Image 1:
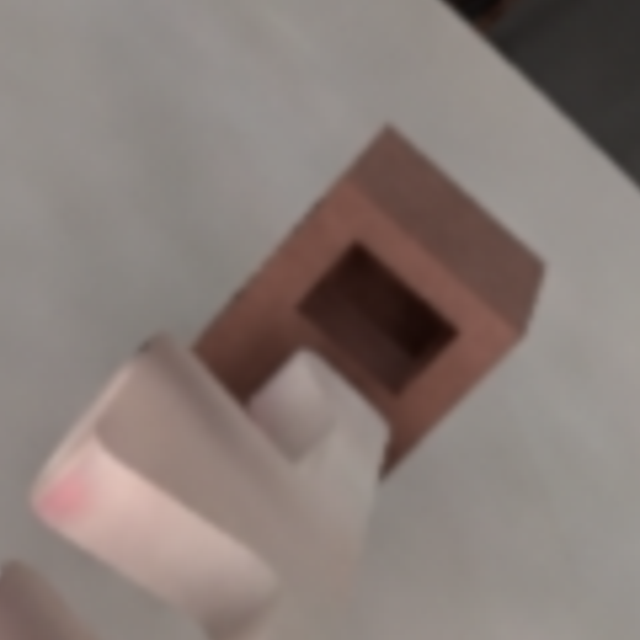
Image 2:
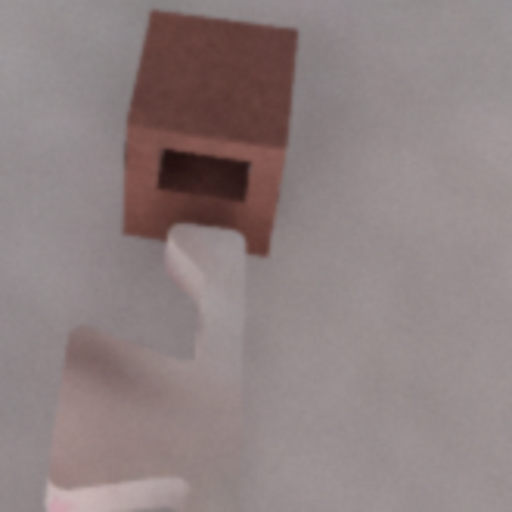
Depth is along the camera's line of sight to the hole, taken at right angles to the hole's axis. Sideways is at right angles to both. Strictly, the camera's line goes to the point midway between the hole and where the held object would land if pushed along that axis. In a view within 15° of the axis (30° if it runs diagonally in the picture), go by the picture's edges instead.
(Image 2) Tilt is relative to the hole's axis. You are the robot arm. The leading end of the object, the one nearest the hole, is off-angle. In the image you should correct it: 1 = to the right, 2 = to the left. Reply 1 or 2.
1

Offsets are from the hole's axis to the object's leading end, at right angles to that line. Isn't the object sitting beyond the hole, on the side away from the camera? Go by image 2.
Yes

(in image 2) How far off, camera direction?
9.6 mm too far from the camera.

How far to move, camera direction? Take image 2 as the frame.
9.6 mm toward the camera.

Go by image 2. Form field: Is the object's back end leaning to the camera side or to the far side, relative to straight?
The back end leans 3.3° to the camera side.

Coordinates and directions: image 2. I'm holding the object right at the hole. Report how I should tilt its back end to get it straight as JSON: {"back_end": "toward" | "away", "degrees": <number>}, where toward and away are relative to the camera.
{"back_end": "away", "degrees": 3.3}

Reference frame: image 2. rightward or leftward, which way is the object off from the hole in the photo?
rightward

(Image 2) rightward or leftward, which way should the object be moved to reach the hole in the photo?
leftward

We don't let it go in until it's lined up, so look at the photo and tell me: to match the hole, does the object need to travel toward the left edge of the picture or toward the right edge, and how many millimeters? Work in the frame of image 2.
Toward the left edge, 2.0 mm
